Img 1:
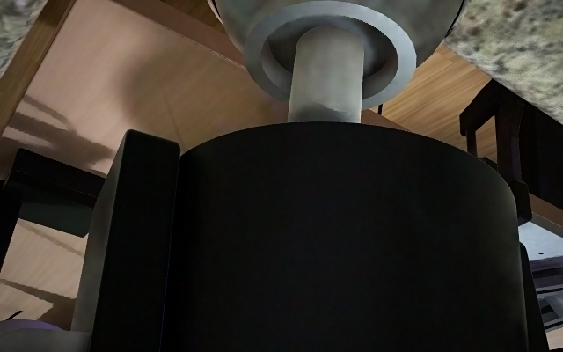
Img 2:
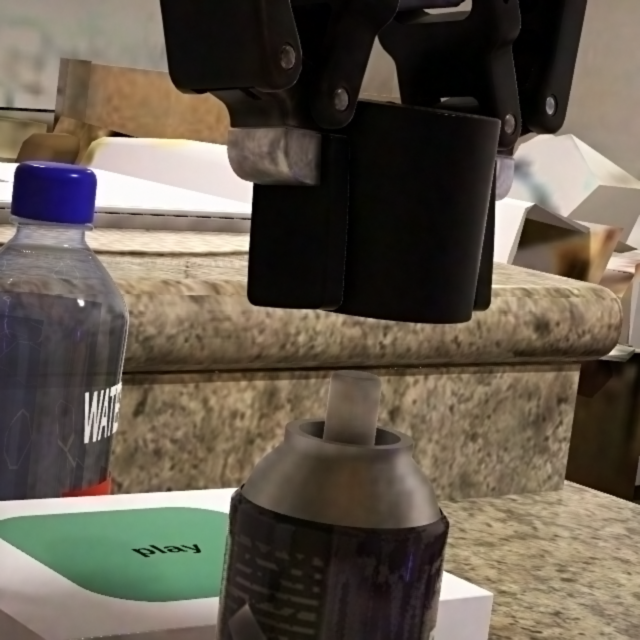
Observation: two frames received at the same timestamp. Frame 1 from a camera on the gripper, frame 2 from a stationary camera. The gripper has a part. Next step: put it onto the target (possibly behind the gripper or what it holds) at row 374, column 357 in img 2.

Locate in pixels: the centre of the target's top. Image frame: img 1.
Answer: (323, 130)
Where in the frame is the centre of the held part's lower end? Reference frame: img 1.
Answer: (333, 215)
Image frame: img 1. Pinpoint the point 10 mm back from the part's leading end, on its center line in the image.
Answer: (329, 279)
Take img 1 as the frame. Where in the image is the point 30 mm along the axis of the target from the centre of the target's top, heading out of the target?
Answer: (307, 306)
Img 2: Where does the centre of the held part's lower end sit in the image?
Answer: (361, 303)
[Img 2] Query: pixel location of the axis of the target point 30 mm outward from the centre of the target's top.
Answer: (373, 245)
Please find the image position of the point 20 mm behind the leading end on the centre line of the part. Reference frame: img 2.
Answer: (373, 217)
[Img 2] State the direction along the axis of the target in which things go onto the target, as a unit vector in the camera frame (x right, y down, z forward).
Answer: [-0.12, 0.98, 0.14]
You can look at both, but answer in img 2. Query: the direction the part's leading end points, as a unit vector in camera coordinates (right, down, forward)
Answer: [-0.14, 0.98, 0.13]
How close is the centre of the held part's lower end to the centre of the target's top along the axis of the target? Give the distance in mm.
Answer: 16.2 mm
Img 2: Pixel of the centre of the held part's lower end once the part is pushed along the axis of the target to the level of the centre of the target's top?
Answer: (352, 371)
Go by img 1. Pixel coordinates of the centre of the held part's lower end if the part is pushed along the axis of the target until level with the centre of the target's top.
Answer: (339, 125)
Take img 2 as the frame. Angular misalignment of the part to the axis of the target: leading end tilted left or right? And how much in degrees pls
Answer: 1.0° left
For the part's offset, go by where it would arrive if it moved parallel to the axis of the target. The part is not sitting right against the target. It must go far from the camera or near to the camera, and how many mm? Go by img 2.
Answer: Near to the camera, by 2.9 mm.
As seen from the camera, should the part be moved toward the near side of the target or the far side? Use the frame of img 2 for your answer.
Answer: near
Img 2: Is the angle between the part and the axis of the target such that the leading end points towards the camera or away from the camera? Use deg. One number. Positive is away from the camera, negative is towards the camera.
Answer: -0.7
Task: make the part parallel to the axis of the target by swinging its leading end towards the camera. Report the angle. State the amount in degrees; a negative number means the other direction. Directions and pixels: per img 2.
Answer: -0.7
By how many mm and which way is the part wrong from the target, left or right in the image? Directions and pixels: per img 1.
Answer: 2.6 mm right
